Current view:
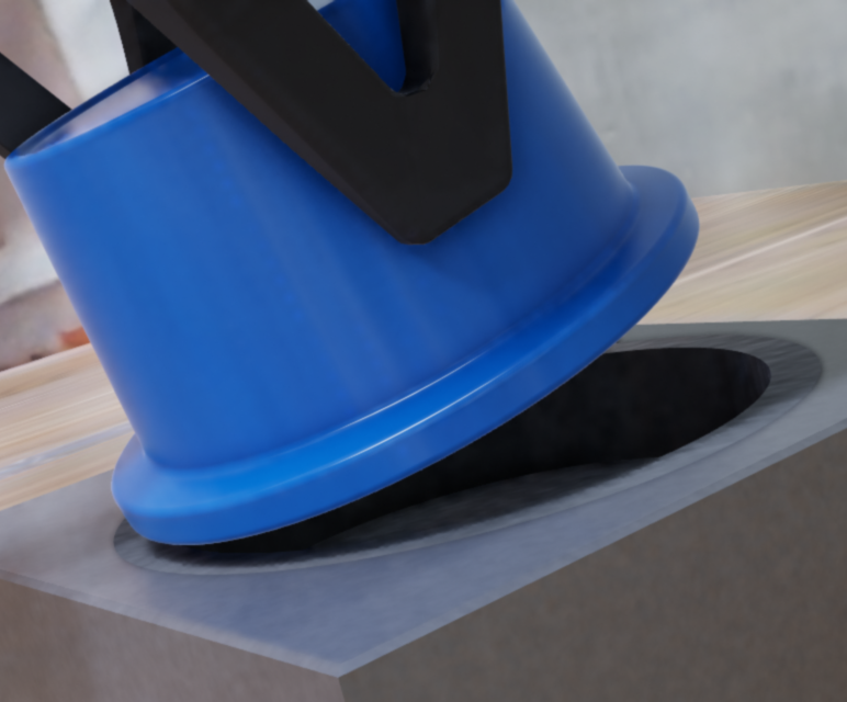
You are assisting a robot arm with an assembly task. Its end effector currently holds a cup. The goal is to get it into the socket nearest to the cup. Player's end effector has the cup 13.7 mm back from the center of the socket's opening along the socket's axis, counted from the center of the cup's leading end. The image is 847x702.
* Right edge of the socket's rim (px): (762, 360)
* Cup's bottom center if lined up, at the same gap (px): (439, 339)

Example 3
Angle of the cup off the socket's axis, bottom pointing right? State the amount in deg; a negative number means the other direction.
14

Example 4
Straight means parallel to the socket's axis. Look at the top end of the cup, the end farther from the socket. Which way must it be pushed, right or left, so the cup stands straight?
Right

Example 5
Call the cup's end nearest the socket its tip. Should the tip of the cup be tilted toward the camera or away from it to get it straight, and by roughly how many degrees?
Toward the camera, 8°

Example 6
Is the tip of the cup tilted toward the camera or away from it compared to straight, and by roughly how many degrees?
Away from the camera, 8°
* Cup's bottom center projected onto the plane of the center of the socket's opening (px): (436, 457)

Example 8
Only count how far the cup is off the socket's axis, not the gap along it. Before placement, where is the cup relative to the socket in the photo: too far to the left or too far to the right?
It's too far to the left.

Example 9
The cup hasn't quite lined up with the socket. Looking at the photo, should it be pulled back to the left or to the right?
It should be pulled back to the right.
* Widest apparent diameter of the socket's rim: 627 px
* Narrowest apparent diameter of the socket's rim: 137 px
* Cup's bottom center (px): (410, 356)
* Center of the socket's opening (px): (465, 437)
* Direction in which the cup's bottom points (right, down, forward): [0.45, 0.84, 0.30]
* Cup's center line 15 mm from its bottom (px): (354, 256)

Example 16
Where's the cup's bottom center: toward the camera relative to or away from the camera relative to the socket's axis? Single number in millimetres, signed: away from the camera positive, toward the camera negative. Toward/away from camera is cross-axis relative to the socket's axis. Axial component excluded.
-7.2
